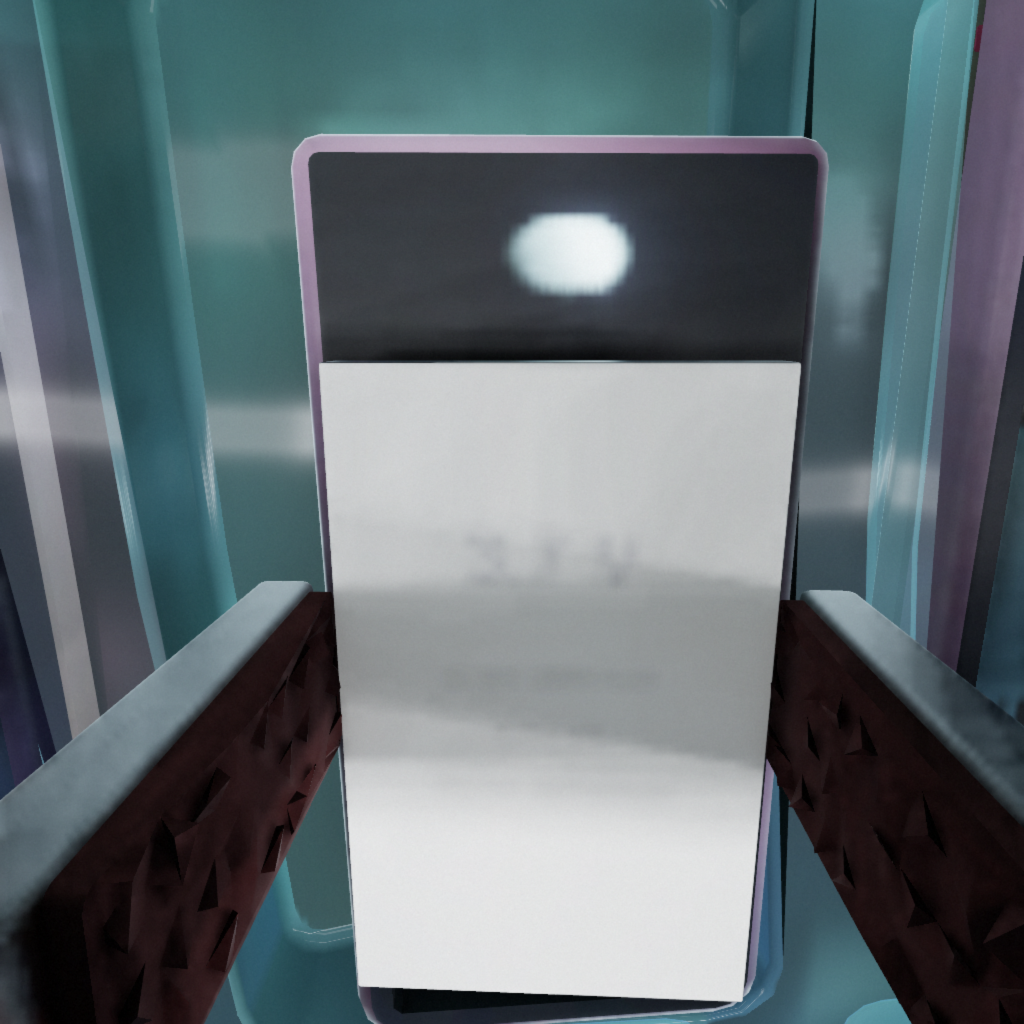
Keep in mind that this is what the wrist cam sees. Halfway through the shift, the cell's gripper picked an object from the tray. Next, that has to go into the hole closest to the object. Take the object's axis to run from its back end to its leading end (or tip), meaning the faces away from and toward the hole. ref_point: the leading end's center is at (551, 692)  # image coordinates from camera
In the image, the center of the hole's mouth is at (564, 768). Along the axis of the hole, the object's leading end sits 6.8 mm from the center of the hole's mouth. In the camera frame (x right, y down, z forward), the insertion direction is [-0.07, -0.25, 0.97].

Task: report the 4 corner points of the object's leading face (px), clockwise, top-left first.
(332, 360), (785, 360), (732, 966), (367, 952)
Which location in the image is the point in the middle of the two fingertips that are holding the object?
(551, 671)
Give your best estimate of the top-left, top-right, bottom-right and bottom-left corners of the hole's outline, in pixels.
(357, 483), (771, 474), (728, 993), (390, 1015)
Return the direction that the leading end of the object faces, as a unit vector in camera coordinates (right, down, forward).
[0.05, -0.24, 0.97]
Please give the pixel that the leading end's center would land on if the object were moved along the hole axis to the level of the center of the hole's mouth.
(544, 662)
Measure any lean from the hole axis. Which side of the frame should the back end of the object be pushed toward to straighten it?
Right
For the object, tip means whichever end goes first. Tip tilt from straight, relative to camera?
2.0° away from the camera.
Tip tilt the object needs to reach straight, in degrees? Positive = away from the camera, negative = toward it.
-2.0°
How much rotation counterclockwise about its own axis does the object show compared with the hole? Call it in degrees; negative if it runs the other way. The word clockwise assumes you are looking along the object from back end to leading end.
-0.4
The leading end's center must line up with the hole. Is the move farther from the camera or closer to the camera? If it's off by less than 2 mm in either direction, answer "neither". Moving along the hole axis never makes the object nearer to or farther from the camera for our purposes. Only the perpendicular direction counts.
farther
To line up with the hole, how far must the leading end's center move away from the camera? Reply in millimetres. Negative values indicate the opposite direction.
13.8
